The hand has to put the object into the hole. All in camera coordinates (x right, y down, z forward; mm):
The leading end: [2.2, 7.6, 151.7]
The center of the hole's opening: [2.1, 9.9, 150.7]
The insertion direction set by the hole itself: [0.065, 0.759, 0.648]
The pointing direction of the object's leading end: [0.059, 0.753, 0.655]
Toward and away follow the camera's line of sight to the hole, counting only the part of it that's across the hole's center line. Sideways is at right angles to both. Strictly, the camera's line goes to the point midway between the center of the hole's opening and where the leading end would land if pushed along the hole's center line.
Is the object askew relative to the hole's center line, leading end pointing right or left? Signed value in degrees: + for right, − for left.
0
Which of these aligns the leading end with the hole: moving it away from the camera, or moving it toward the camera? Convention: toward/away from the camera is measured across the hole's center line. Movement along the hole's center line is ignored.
toward
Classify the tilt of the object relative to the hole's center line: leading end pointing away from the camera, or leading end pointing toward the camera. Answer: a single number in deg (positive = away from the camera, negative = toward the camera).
0
